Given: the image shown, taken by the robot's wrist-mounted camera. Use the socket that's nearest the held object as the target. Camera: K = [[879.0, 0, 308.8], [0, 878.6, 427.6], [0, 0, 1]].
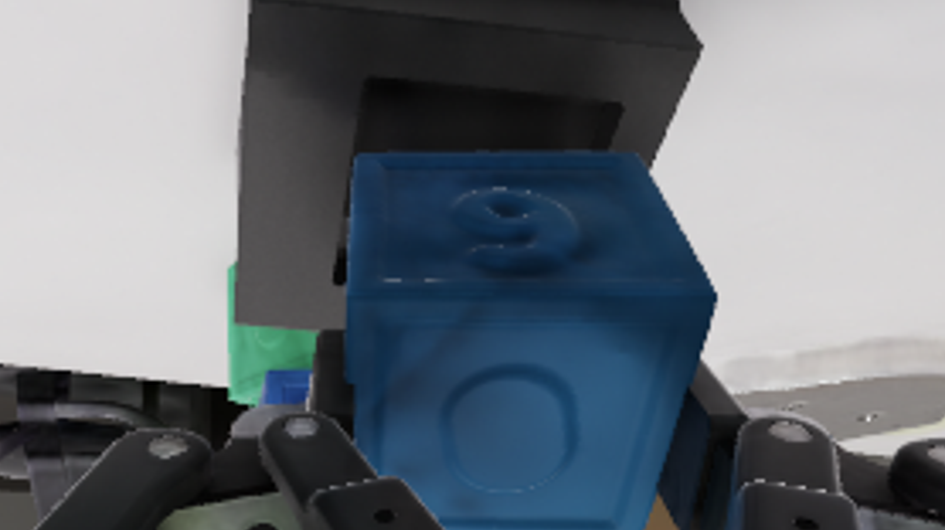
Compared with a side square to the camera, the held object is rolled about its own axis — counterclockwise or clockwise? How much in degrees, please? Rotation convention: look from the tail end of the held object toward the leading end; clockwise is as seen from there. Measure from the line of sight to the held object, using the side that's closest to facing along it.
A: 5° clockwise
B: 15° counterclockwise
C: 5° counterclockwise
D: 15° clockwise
D
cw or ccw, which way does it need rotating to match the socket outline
cw
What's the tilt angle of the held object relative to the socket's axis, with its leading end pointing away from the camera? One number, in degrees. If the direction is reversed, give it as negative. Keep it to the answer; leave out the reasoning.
8
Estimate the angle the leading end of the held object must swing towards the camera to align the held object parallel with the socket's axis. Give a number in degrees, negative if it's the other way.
8
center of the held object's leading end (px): [481, 272]
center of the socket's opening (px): [465, 202]
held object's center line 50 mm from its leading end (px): [508, 420]
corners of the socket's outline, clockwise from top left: [363, 74], [626, 102], [547, 305], [331, 285]
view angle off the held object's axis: 30°
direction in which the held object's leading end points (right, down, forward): [0.06, -0.64, 0.77]
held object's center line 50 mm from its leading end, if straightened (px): [513, 449]
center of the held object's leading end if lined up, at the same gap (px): [478, 273]
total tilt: 8°
